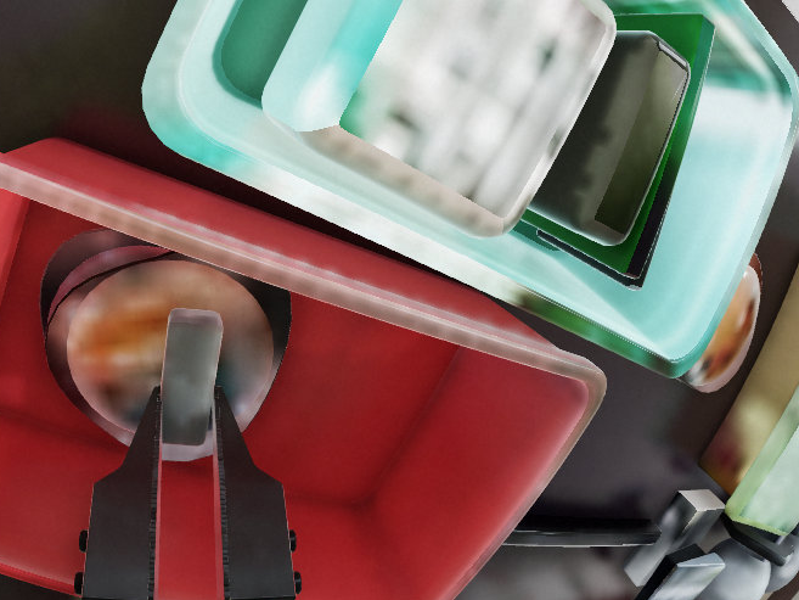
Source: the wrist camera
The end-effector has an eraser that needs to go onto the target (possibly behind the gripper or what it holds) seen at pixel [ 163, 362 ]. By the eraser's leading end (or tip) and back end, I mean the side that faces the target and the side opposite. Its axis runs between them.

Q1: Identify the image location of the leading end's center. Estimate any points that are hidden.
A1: (187, 371)
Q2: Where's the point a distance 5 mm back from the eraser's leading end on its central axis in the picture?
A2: (187, 381)
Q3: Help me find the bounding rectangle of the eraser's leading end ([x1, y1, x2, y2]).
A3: [156, 304, 221, 429]
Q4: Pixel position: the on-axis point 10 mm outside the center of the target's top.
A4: (163, 383)
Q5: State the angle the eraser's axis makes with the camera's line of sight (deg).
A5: 30°
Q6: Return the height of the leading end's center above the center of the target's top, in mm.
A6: 5.1 mm
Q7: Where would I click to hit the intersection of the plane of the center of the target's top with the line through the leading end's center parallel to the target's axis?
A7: (187, 361)
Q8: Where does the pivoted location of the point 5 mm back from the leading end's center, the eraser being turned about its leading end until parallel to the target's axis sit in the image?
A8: (187, 381)
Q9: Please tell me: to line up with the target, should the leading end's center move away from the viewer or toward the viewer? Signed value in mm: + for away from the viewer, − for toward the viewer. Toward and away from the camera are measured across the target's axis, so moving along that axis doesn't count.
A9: 0.6
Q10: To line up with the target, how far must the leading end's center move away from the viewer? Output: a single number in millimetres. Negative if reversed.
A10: 0.6
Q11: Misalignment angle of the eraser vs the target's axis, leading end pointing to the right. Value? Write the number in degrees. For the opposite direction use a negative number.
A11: 0
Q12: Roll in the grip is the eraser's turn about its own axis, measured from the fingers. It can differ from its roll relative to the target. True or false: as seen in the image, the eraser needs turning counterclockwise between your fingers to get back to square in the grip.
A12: True
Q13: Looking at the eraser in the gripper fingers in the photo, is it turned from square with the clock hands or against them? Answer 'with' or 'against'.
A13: with
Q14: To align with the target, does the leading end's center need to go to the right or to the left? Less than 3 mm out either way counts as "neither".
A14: left
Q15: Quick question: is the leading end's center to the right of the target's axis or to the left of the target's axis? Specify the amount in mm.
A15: right, 6.0 mm
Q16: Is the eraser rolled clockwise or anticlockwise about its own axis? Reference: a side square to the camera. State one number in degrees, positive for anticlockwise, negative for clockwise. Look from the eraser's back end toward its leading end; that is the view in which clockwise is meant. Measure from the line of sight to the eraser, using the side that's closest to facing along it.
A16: -9
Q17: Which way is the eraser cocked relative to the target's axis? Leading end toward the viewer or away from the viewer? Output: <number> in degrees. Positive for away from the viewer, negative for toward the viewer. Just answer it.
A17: 1
